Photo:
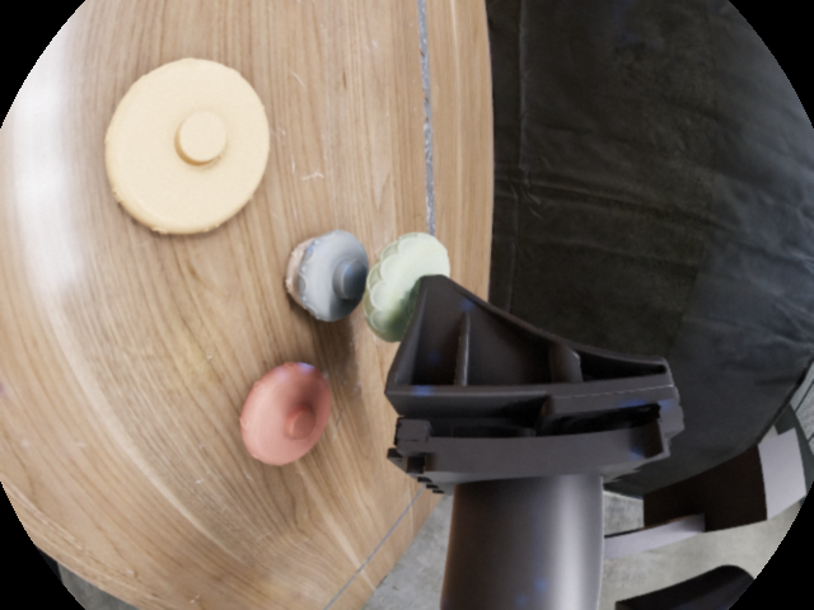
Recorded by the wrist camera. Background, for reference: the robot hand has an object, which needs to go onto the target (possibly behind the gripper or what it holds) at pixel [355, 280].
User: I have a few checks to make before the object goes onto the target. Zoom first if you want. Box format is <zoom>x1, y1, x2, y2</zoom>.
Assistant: <zoom>300, 190, 470, 360</zoom>
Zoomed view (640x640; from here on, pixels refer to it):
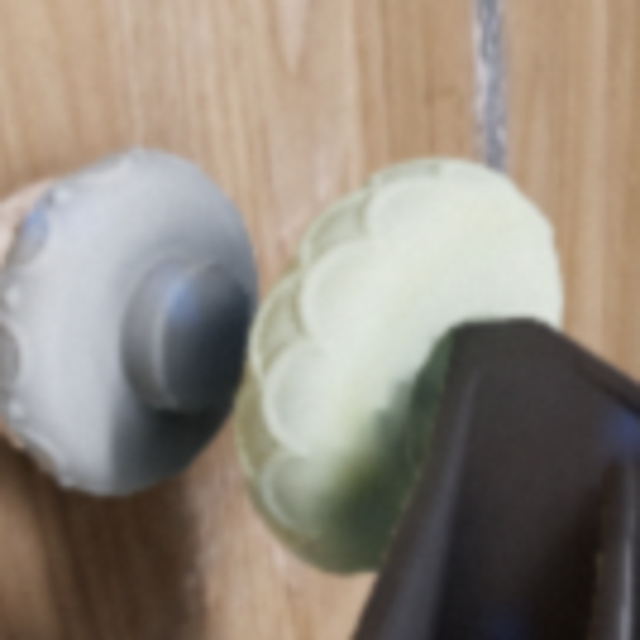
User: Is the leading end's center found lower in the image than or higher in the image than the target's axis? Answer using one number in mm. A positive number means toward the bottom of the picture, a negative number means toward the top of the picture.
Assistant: -2.9
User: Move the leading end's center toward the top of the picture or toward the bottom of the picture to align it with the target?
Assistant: down
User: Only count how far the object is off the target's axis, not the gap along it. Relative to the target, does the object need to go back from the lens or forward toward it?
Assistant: Forward toward the lens, 5.3 mm.
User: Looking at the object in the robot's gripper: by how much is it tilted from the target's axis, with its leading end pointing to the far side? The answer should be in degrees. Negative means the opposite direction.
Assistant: 4.8
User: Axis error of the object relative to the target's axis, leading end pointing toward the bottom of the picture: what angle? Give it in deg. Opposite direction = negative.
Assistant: -10.1
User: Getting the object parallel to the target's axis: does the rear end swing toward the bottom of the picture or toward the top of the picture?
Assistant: up
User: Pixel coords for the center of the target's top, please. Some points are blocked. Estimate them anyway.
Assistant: [209, 339]
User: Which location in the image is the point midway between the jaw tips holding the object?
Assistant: [515, 388]
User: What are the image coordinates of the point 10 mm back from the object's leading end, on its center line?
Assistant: [421, 376]
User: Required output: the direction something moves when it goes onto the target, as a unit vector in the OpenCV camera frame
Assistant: [-0.85, -0.20, 0.49]
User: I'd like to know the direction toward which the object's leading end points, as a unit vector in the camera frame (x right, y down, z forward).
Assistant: [-0.76, -0.37, 0.54]
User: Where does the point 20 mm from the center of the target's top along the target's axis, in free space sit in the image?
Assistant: [303, 359]
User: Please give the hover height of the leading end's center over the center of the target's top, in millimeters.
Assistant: 29.6
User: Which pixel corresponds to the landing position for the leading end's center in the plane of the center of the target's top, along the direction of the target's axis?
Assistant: [231, 326]
